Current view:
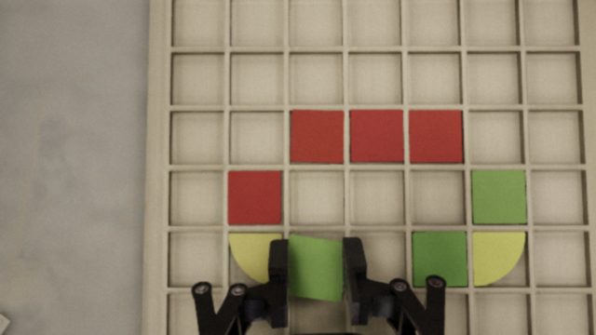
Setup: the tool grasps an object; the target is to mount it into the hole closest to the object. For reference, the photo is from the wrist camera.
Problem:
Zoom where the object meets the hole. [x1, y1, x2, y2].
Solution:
[270, 210, 390, 330]
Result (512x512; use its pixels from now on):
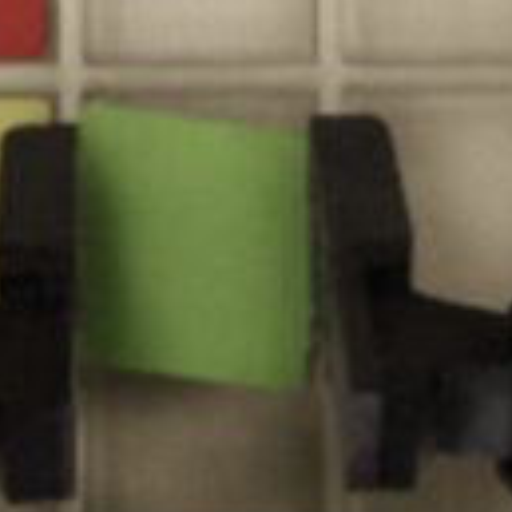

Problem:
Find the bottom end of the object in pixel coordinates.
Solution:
(191, 241)

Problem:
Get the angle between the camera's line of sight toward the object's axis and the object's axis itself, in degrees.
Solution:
12 deg

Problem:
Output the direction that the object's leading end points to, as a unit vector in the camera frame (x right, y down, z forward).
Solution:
[0.01, 0.04, 1.00]

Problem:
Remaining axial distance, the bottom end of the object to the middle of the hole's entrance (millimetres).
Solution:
Hard to tell from nearly end-on: probably 8 to 29 mm. A side view would help.

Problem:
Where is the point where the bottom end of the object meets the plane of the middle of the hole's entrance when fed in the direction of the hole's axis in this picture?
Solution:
(186, 217)

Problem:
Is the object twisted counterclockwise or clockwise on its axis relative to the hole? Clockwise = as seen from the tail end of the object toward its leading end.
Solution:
clockwise

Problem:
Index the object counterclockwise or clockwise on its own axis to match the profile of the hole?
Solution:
counterclockwise

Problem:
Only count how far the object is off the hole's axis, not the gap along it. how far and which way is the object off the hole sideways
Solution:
1.8 mm left

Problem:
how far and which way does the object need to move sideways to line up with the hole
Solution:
1.8 mm right

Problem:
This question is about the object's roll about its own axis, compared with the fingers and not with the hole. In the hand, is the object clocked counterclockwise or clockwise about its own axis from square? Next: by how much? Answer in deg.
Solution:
clockwise, 9 deg
